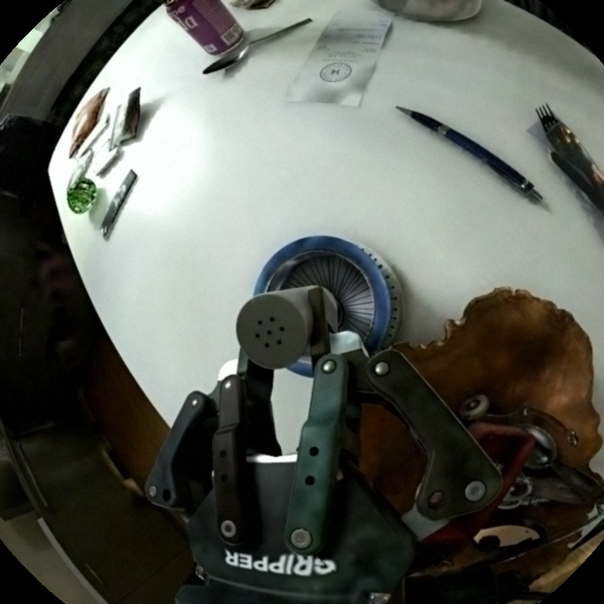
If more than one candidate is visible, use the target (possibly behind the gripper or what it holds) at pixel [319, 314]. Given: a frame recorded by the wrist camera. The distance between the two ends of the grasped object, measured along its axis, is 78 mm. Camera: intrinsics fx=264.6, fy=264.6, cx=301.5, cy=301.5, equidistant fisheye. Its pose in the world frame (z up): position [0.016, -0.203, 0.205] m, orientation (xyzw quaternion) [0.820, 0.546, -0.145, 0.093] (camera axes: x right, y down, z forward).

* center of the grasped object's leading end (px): (314, 308)
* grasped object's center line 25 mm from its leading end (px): (304, 313)
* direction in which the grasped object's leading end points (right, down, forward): [0.27, -0.10, 0.96]
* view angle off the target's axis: 16 degrees
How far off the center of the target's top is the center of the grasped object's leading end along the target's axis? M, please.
Hard to tell from this far: probably 0.0000 to 0.0140 m. A closer look would help.
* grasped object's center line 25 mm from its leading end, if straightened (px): (301, 309)
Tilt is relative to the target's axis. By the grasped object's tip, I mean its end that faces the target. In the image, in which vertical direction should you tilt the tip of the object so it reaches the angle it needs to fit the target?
Down
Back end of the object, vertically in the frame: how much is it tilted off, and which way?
6°, down
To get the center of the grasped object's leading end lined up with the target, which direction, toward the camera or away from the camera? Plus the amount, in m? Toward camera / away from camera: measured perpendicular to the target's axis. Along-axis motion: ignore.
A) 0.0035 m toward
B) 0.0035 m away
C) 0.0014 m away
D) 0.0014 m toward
D
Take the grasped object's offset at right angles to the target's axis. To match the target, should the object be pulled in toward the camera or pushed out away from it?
Pulled in
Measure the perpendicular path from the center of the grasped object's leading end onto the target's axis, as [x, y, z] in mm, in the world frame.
[4.8, 0.0, 0.0]
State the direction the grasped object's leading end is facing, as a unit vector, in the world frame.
[-0.12, -0.03, -0.99]
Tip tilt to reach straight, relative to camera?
3° toward the camera.
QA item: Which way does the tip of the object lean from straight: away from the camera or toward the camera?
The tip leans 3° away from the camera.
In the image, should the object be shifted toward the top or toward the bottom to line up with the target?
Toward the bottom
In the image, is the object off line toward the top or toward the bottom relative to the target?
Toward the top
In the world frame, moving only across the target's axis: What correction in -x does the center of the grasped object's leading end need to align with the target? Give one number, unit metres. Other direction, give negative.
-0.0048
